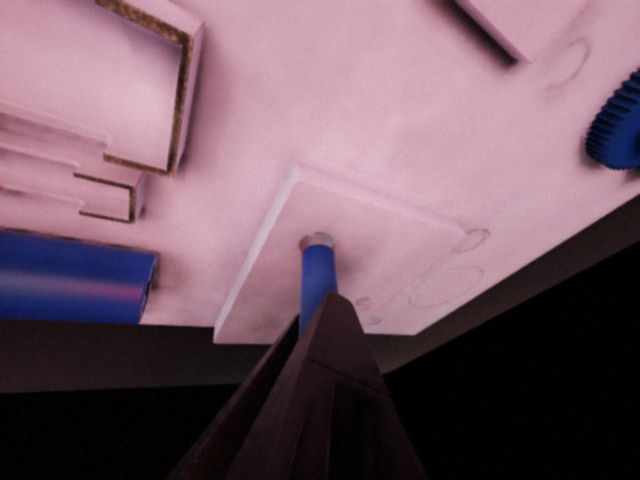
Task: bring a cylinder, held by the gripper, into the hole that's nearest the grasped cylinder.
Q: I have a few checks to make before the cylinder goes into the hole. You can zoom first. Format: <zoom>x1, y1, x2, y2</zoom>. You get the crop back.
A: <zoom>270, 230, 380, 340</zoom>
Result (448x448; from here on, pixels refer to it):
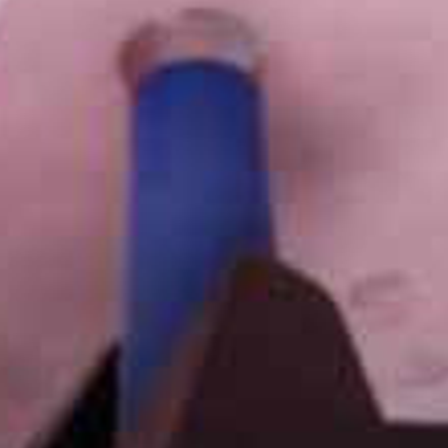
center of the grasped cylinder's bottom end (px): (197, 103)
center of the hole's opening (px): (188, 58)
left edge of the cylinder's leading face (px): (130, 111)
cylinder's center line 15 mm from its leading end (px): (200, 210)
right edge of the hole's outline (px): (257, 42)
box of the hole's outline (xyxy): [118, 9, 257, 103]
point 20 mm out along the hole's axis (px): (220, 197)
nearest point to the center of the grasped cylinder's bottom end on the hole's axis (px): (198, 105)
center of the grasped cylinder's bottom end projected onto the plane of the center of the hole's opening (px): (186, 56)

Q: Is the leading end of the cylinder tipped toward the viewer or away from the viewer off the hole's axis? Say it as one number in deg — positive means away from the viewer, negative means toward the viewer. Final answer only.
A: 5

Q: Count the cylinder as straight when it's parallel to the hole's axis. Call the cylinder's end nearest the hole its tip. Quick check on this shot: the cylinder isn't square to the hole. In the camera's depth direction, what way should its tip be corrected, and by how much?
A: Toward the camera, 5°

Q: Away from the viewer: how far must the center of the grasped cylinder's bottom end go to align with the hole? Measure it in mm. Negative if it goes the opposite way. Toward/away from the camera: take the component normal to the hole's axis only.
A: 0.4

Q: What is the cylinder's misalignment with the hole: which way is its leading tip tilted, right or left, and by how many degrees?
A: Right, 8 degrees

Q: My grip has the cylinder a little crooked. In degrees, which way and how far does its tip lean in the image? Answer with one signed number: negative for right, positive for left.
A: -8°
